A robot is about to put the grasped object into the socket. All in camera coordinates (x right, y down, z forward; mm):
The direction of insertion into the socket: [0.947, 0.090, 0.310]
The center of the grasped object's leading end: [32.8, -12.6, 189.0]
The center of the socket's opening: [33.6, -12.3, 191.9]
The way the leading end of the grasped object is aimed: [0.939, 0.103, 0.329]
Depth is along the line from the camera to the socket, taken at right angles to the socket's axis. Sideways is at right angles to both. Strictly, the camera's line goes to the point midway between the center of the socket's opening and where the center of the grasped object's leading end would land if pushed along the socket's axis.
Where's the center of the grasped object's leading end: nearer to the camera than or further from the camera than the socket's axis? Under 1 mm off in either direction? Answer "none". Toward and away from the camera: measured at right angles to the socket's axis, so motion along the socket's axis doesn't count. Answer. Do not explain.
Nearer
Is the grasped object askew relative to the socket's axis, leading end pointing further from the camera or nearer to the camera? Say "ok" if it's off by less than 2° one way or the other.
ok
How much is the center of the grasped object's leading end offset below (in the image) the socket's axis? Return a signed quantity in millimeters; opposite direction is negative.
-0.4
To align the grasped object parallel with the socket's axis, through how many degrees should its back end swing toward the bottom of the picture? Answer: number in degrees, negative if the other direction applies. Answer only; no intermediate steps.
1
